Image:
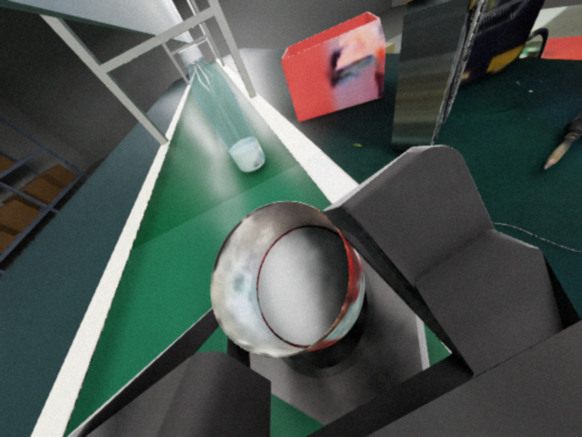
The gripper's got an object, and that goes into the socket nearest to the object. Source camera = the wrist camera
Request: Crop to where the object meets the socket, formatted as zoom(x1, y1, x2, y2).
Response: zoom(190, 160, 430, 400)
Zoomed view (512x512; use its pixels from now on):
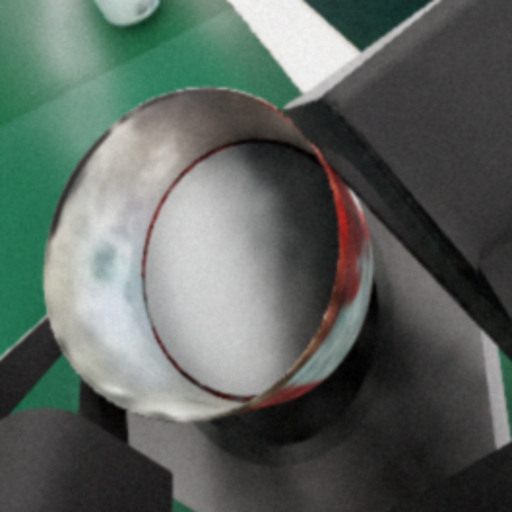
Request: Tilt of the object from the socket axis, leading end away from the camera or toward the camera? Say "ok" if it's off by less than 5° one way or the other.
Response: Away
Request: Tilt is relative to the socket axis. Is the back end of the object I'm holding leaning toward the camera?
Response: Yes.
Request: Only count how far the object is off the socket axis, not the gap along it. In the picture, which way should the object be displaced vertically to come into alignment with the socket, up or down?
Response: Down
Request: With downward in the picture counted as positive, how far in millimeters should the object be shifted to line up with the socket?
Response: +10.9 mm
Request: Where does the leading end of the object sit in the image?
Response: [240, 252]
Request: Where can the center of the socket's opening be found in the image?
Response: [254, 292]
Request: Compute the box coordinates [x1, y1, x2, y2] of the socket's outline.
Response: [168, 181, 377, 445]
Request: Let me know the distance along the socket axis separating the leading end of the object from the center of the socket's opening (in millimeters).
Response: 16.2 mm
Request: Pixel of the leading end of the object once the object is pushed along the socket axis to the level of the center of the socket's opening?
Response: [265, 262]
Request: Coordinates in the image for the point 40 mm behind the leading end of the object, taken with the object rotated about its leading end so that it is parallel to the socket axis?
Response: [156, 216]
